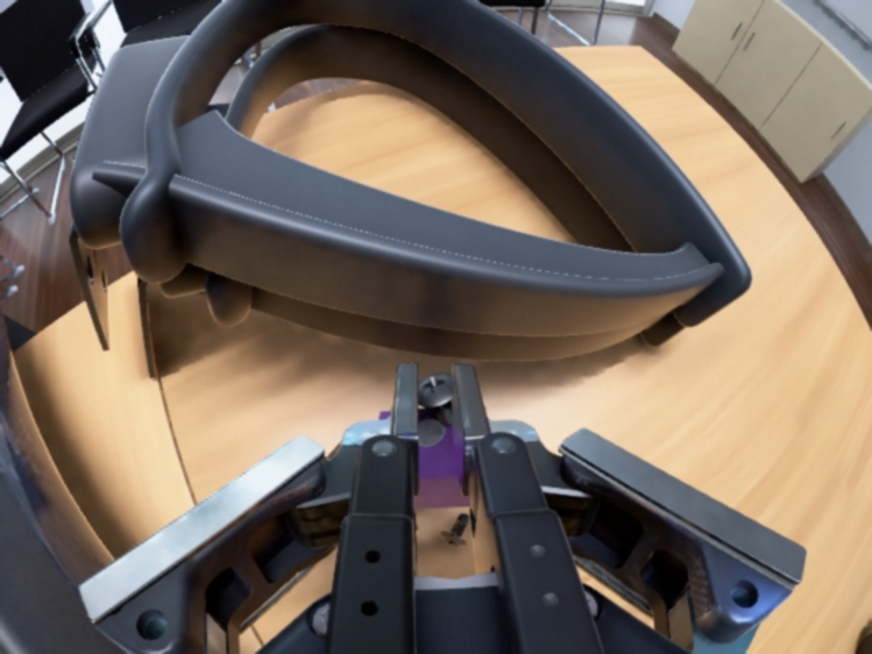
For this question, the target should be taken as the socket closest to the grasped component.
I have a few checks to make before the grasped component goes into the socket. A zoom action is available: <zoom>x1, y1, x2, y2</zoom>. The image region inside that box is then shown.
<zoom>370, 340, 510, 480</zoom>
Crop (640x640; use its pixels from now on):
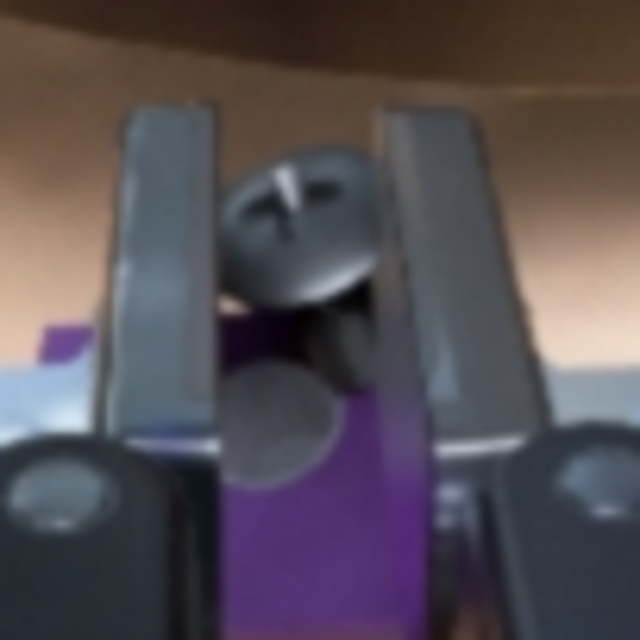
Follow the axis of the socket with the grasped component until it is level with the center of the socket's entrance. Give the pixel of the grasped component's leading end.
(365, 384)
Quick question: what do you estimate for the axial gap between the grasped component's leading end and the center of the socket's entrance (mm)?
2.1 mm
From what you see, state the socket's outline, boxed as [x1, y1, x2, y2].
[197, 361, 336, 482]
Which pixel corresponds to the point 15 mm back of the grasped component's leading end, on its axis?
(304, 234)
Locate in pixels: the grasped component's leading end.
(360, 368)
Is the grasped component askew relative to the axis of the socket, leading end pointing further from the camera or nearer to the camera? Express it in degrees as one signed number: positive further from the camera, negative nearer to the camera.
-7
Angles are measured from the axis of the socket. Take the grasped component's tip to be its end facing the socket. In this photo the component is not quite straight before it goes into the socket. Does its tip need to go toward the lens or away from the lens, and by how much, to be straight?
Away from the lens, 7°
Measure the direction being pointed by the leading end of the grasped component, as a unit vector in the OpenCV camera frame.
[0.28, 0.78, 0.57]
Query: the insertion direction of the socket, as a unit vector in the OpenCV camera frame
[0.23, 0.72, 0.65]
